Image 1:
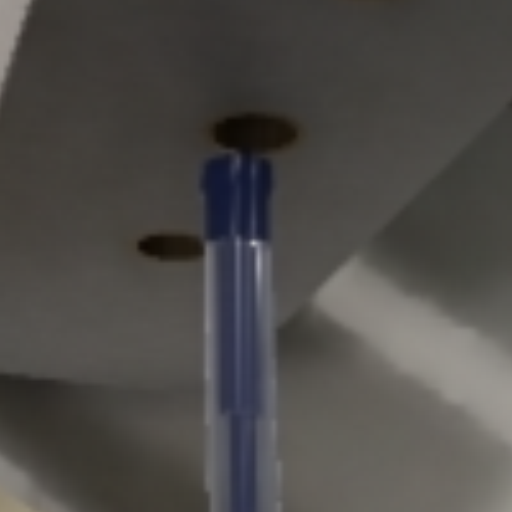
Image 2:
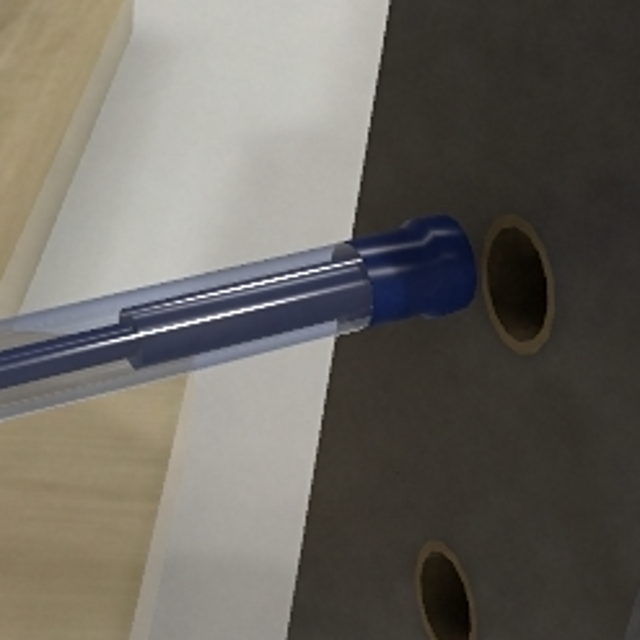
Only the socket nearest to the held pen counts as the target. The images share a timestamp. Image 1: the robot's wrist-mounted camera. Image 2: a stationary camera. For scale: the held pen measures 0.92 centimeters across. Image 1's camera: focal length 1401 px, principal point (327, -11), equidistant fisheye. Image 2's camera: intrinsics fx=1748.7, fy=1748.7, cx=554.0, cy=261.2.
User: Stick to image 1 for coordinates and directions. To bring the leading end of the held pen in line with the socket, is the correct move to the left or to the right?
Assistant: right
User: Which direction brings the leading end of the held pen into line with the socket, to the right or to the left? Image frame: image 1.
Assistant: right
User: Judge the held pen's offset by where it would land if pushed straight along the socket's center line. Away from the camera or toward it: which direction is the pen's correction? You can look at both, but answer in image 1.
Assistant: Away from the camera.
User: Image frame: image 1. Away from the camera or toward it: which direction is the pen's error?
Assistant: Toward the camera.
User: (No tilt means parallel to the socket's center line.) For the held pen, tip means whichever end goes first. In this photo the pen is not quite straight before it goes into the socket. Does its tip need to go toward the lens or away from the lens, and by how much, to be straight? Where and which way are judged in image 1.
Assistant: Away from the lens, 4°
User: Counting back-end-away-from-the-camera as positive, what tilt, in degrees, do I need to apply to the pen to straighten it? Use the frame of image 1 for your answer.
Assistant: -4 degrees
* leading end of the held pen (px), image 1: (236, 167)
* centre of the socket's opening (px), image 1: (253, 134)
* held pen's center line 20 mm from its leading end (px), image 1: (239, 330)
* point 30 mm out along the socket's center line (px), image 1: (252, 368)
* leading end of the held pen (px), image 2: (451, 261)
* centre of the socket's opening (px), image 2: (516, 284)
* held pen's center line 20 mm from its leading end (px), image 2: (244, 311)
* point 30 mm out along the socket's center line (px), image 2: (202, 334)
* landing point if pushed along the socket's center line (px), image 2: (506, 253)
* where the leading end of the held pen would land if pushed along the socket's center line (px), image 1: (237, 125)
